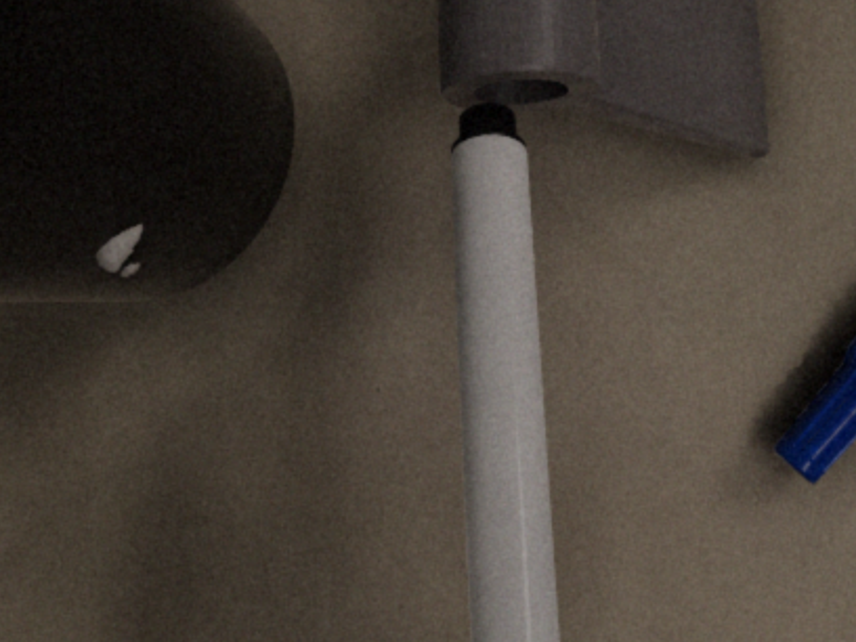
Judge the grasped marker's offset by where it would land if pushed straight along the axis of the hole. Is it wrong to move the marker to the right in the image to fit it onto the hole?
No
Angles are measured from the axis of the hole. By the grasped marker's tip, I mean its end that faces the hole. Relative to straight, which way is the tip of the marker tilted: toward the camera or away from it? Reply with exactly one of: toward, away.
away
